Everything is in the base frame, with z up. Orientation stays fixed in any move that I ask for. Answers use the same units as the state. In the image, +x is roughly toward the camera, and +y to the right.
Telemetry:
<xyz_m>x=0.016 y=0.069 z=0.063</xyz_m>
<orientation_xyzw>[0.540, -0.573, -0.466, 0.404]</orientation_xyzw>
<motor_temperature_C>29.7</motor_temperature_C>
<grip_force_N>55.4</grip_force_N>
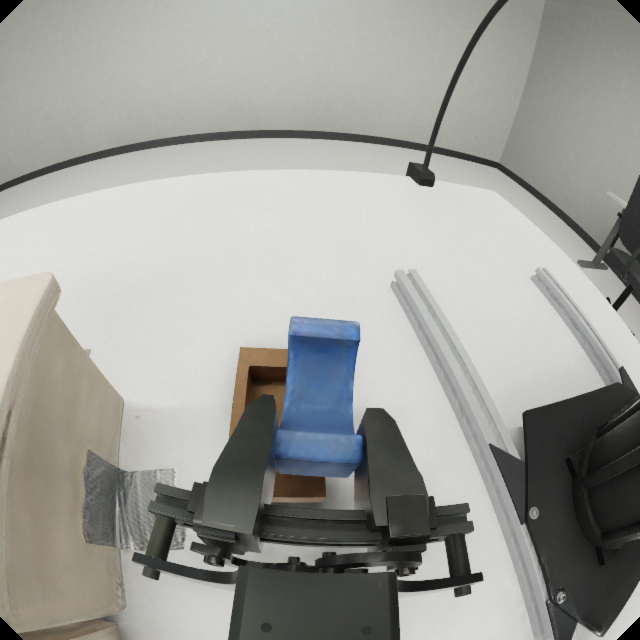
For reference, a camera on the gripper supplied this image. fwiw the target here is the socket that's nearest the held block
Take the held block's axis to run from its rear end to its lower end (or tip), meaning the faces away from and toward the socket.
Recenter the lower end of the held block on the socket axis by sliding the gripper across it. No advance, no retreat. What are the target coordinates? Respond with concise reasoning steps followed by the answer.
Now at x=0.016 y=0.069 z=0.063
Move by x=-0.008 y=-0.021 z=0.000
x: 0.016 - 0.008 = 0.008
y: 0.069 - 0.021 = 0.048
z: 0.063 + 0.000 = 0.063
Answer: x=0.008 y=0.048 z=0.063
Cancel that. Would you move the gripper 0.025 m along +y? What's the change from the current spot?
x=0.000 y=0.025 z=0.000
